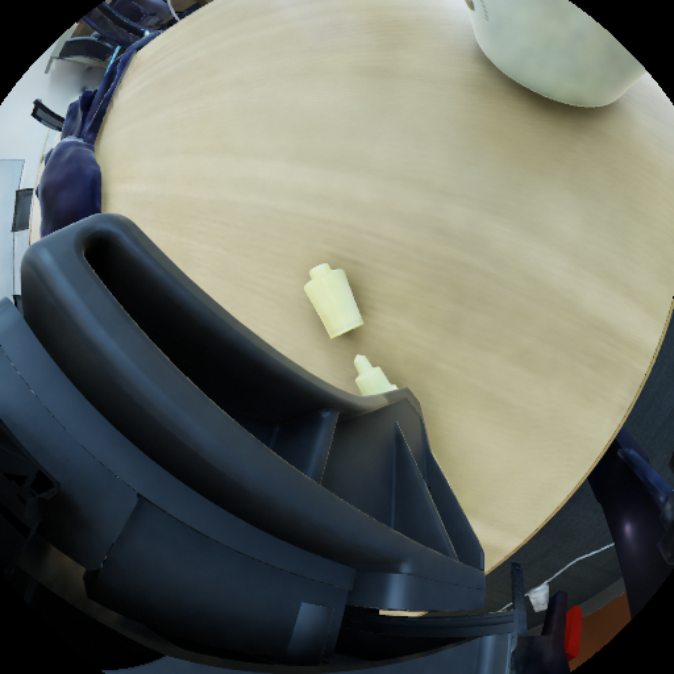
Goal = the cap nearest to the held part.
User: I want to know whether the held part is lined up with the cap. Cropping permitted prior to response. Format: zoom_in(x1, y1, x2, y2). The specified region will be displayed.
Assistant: zoom_in(300, 300, 440, 440)
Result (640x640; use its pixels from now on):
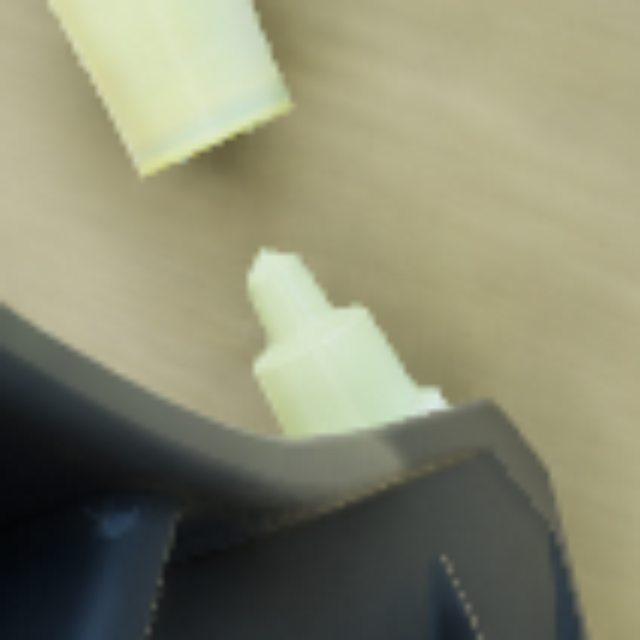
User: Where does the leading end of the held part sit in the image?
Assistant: (259, 250)
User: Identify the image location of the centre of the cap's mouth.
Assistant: (217, 142)
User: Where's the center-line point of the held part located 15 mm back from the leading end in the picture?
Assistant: (340, 394)
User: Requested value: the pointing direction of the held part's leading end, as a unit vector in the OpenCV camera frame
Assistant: [-0.49, -0.87, 0.03]
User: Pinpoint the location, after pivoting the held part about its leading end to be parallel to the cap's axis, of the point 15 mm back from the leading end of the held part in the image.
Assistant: (328, 400)
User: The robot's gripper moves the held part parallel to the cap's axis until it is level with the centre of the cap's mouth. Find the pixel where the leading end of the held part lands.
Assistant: (211, 145)
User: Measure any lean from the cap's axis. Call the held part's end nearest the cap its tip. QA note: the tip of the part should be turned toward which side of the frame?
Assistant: Right
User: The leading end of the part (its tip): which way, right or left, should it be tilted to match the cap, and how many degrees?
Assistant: Right, 5°
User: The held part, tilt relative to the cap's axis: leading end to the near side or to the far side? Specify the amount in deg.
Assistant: far side, 1°
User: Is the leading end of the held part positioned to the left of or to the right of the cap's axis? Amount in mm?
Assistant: left, 0.6 mm
